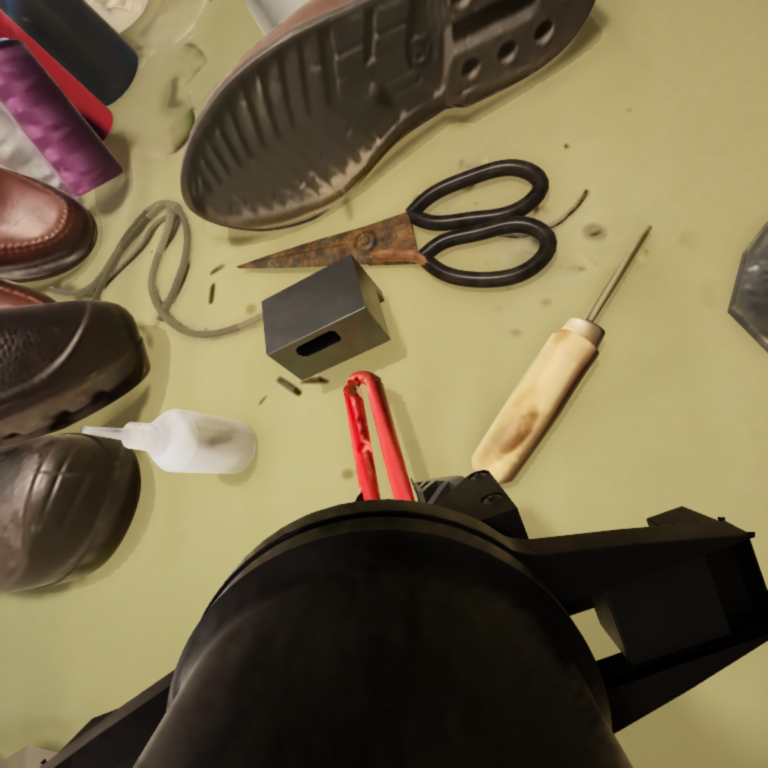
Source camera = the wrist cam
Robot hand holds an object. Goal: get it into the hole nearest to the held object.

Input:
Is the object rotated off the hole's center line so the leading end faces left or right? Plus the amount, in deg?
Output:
Right, 1°

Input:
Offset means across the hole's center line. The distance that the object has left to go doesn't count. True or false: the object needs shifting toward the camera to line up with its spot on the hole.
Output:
True

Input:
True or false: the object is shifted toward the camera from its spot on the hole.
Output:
False
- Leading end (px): (358, 371)
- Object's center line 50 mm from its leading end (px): (376, 461)
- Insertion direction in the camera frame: [-0.22, -0.83, 0.51]
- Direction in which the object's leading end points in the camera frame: [-0.20, -0.87, 0.45]
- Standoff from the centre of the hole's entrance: 12 mm
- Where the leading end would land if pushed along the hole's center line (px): (354, 353)
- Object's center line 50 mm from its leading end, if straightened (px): (378, 458)
